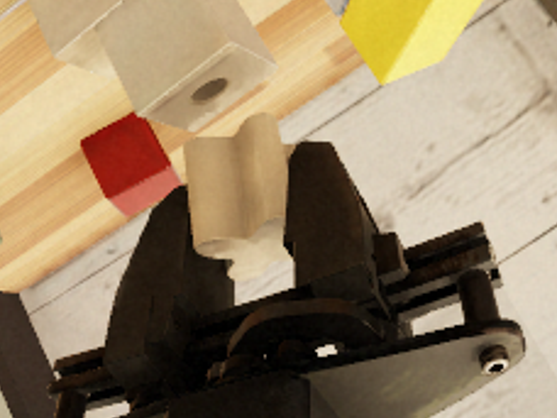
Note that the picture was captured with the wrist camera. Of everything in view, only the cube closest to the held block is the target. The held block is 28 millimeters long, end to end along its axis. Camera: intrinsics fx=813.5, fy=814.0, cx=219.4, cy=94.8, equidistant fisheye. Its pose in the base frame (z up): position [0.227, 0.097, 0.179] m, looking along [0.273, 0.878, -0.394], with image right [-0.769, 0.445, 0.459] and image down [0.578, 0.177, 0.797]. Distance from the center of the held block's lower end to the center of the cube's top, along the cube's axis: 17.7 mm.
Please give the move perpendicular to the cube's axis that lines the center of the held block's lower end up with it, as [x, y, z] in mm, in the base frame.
[0.0, 0.0, 0.0]
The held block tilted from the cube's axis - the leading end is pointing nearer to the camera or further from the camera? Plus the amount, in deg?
17° further
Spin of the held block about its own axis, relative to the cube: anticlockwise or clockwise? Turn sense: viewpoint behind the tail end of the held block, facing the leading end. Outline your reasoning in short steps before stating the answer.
Across its leading end, its midline runs from (201, 166) to (289, 132)
Matched to the cube, that would run from (204, 169) to (286, 129)
So it's rolled about 6° clockwise
So: clockwise
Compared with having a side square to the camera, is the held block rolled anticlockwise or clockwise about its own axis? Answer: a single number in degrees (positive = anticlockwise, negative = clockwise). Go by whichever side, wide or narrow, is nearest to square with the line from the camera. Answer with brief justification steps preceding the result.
Across its leading end, its midline runs from (201, 166) to (289, 132)
Square to the camera, that would run from (196, 158) to (293, 141)
So it's rolled about 21° anticlockwise
So: 21
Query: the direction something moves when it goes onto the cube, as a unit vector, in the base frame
[0.00, 0.00, -1.00]
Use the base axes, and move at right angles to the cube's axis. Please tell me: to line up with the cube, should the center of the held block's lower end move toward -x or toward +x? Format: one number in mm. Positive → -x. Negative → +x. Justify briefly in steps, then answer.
Move to the right ≈ 0.0 mm, along [-0.95, 0.30, 0.00]
Move further from the camera ≈ 0.0 mm, along [0.30, 0.95, 0.00]
x: 0.0 × -0.95 + 0.0 × 0.3 = 0.0 mm
So: 0.0
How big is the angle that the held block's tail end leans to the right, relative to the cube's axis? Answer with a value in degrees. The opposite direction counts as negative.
-17
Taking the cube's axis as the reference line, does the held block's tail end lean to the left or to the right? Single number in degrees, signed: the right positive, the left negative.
-17
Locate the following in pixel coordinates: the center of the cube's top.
(211, 92)
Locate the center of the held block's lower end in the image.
(244, 149)
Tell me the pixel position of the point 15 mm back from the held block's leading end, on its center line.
(253, 202)
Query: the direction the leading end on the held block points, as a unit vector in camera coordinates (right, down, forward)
[-0.12, -0.78, 0.62]
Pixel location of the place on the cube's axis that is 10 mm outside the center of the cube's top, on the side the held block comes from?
(230, 124)
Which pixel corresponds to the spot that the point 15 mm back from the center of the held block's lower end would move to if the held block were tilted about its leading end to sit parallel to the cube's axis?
(274, 201)
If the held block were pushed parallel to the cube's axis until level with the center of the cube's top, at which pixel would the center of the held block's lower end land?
(211, 92)
